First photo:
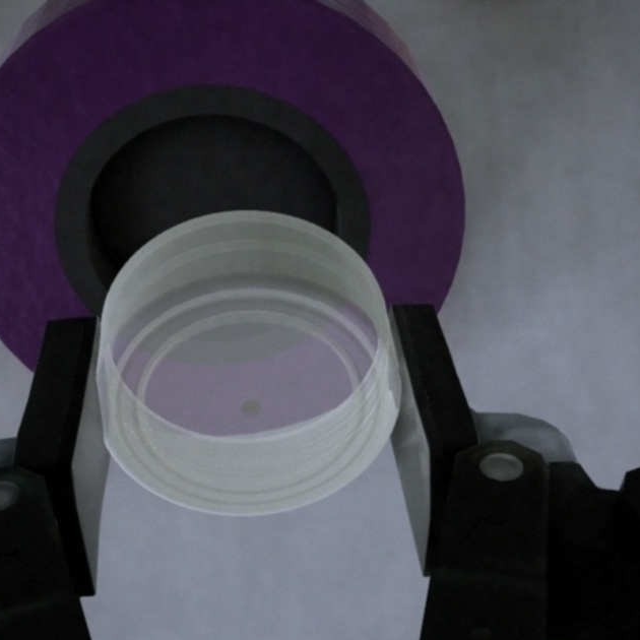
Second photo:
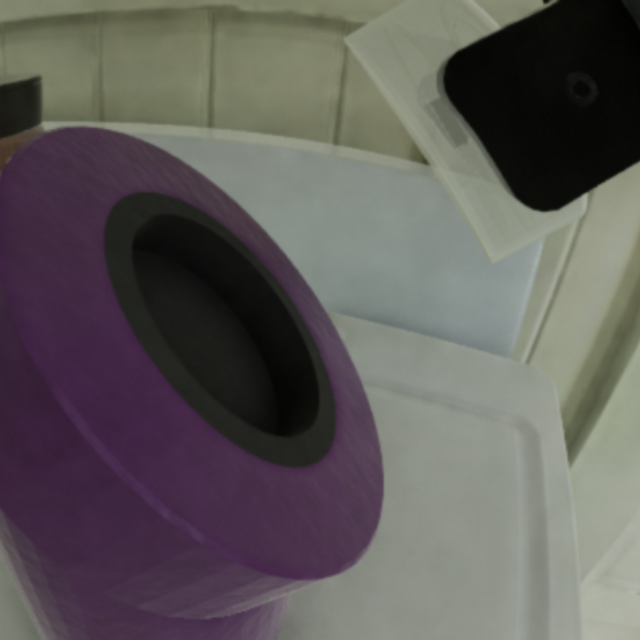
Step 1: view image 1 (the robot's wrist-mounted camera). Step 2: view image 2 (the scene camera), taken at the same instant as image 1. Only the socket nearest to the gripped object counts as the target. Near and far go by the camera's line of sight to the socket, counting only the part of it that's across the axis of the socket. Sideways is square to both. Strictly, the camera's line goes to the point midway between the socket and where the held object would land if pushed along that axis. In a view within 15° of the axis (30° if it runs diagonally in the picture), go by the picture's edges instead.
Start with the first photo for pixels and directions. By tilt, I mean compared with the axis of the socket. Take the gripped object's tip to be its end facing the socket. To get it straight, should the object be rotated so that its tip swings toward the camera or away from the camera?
Away from the camera
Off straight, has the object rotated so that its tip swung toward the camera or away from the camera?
Toward the camera
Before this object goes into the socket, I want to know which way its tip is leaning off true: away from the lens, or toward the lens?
Toward the lens
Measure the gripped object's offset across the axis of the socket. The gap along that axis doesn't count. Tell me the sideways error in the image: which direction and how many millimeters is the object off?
Right, 5 mm
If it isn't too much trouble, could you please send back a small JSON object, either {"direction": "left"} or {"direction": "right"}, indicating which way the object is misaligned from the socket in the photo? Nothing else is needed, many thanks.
{"direction": "right"}
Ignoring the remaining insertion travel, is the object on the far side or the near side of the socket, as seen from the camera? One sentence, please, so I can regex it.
It is on the near side.
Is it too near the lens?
Yes
